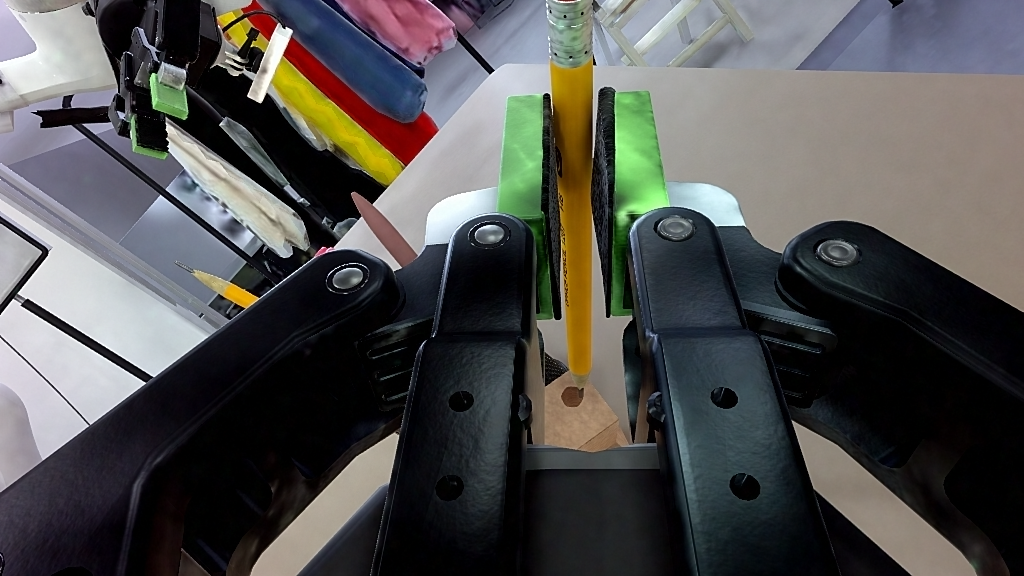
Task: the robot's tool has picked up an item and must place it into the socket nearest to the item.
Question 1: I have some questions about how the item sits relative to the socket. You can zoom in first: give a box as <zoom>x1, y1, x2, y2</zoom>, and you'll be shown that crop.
<zoom>530, 360, 630, 460</zoom>
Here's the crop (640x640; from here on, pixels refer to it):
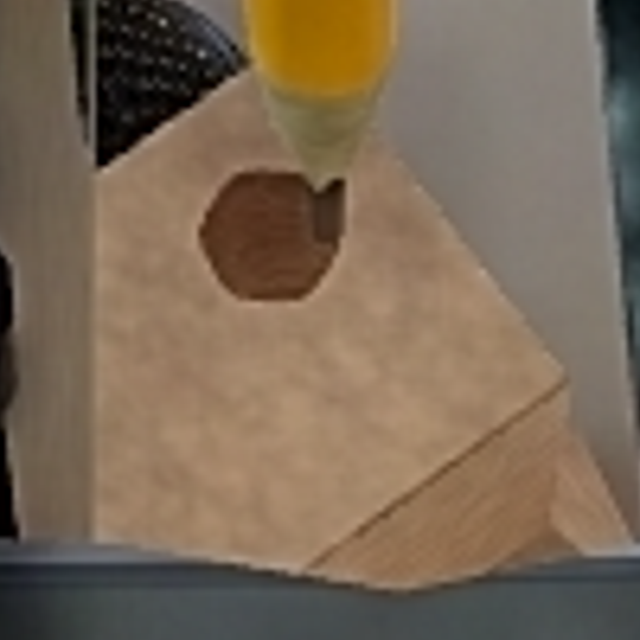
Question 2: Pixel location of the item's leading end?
(327, 238)
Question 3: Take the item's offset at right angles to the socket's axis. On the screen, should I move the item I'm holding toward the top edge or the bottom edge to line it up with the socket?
top
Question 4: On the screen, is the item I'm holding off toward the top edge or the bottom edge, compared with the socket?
bottom
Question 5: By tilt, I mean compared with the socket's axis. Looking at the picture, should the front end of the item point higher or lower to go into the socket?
higher
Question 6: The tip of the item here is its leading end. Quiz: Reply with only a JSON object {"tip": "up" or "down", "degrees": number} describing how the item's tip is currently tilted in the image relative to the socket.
{"tip": "down", "degrees": 9}
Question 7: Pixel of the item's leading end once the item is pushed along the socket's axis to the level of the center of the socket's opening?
(329, 261)
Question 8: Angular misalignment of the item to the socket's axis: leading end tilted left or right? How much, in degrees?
Left, 1°
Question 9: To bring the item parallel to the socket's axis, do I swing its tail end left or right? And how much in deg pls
Left, 1°
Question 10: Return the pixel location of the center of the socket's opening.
(270, 235)
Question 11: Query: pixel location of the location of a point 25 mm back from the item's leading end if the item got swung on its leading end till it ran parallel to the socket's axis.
(316, 113)
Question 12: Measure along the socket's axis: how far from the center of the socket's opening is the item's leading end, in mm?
Can't tell exactly when looking along the axis: roughly 0 to 16 mm. A look from the side would settle it.
